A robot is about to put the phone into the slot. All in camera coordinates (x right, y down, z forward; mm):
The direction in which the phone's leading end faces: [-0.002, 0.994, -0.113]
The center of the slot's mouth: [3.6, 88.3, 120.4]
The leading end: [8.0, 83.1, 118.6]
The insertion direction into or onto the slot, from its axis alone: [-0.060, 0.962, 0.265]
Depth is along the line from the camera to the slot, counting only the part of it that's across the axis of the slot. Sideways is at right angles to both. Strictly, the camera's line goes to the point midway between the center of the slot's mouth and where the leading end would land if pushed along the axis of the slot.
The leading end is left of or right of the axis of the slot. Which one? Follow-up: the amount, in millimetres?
right, 4.1 mm
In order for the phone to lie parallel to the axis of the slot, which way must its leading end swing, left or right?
left
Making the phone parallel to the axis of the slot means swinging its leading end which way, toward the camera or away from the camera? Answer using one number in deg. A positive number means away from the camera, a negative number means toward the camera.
21.4
